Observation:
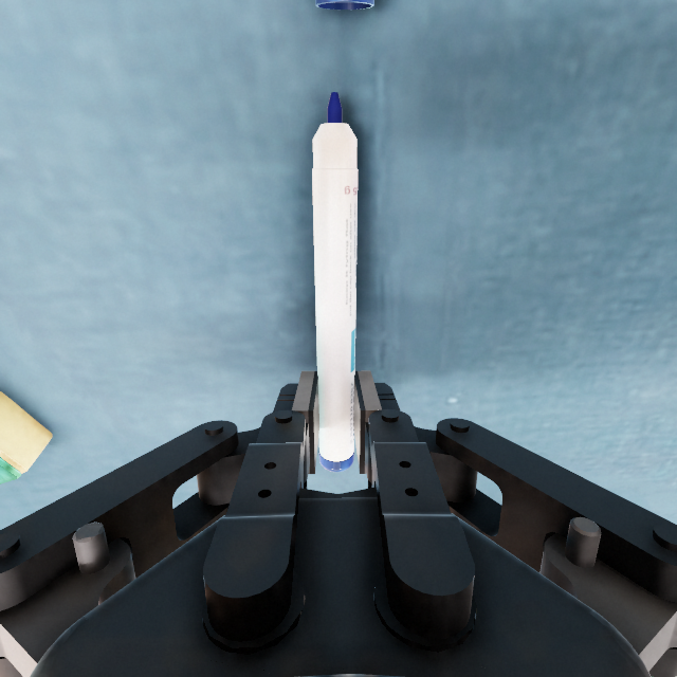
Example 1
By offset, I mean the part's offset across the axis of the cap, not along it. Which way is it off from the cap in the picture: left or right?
Left
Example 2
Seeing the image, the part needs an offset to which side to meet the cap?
The right
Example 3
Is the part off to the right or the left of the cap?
It's off to the left.
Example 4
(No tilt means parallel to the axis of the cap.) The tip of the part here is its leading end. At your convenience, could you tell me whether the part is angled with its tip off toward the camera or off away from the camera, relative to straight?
Away
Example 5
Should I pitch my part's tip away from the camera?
No.
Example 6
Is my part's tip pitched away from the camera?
Yes.
